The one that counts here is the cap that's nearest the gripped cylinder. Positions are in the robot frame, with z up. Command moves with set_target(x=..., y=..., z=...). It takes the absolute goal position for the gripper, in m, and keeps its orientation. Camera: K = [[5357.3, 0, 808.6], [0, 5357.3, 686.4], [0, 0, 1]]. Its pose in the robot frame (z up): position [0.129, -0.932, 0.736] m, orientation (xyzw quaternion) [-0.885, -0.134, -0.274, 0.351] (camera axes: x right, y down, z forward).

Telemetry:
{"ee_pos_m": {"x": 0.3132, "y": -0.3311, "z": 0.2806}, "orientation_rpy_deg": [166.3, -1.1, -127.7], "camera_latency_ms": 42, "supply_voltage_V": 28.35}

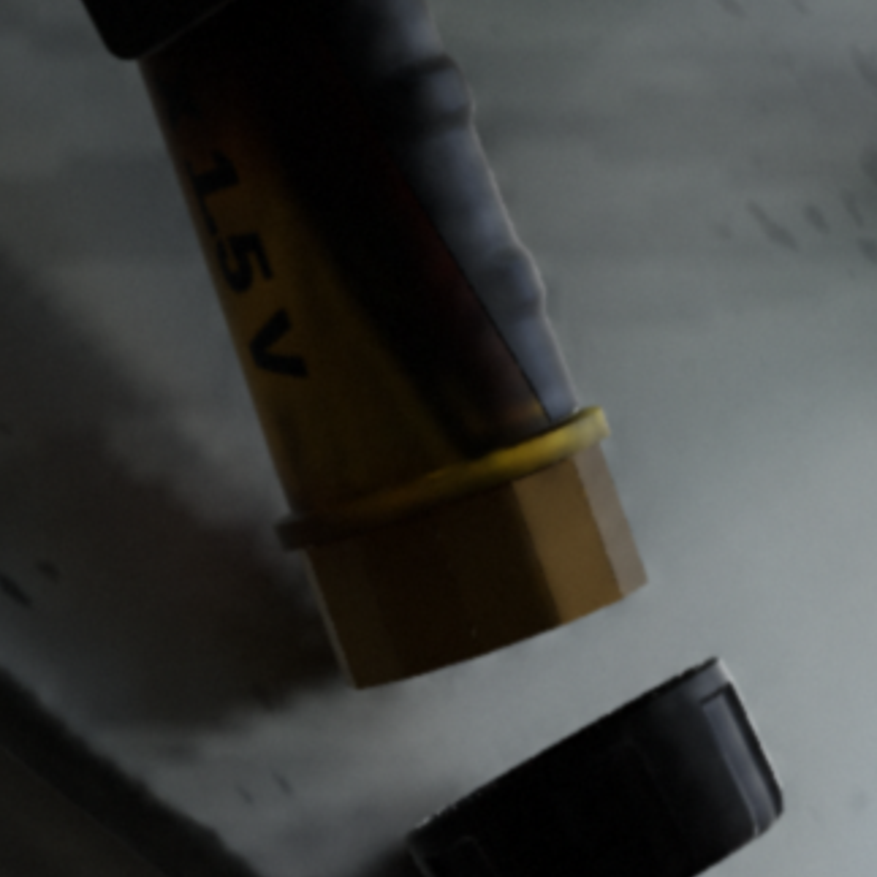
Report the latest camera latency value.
42 ms
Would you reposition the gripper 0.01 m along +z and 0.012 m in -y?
set_target(x=0.3132, y=-0.3431, z=0.2906)
